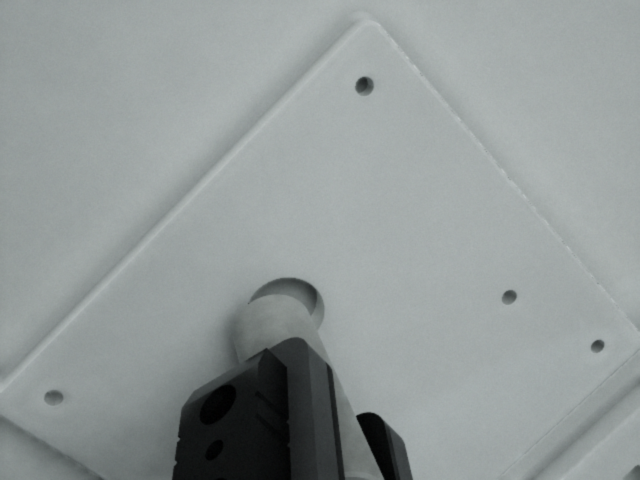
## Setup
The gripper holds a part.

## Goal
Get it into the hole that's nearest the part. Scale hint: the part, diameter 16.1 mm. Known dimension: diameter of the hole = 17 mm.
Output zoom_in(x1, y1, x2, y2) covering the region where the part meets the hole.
zoom_in(130, 200, 370, 440)
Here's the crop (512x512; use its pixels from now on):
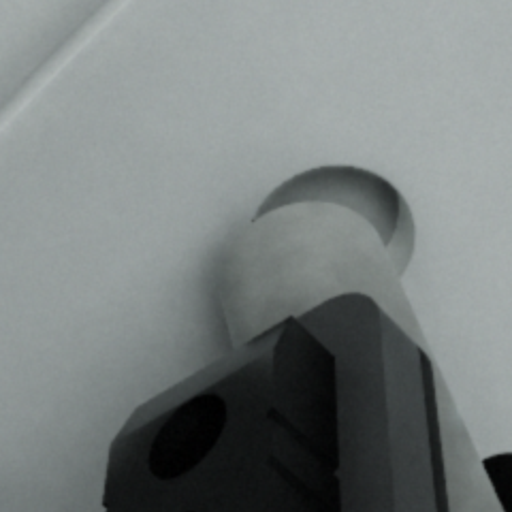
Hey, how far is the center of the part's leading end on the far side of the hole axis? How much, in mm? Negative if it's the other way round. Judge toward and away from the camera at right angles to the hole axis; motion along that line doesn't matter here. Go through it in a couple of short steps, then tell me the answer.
Leading end at [302, 272], hole at [331, 245]
Gap along the axis ≈ 8.9 mm
Pushed straight in, it lands at [288, 231]
Its miss has a component of 28.1 px toward the camera
Scale that way ≈ 8.78 px/mm
Offset = 28.1 / 8.78 = 3.2 mm
Final answer: -3.2
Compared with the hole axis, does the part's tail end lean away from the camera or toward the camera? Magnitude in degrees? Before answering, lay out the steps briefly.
If it were straight, the part would be seen about 29° from end-on
It's seen about 35° from end-on
Its tail end leans 35 - 29 = 6° away from the camera, so its leading end points toward the camera
Final answer: Away, 6 degrees
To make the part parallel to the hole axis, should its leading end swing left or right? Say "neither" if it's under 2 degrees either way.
neither
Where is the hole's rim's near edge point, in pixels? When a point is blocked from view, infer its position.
[305, 172]
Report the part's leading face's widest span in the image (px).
171 px
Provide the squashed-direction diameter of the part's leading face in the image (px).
139 px
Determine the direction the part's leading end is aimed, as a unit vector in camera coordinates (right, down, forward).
[-0.25, -0.43, 0.87]
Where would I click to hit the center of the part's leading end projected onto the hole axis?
[347, 286]
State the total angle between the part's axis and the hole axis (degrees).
6 degrees
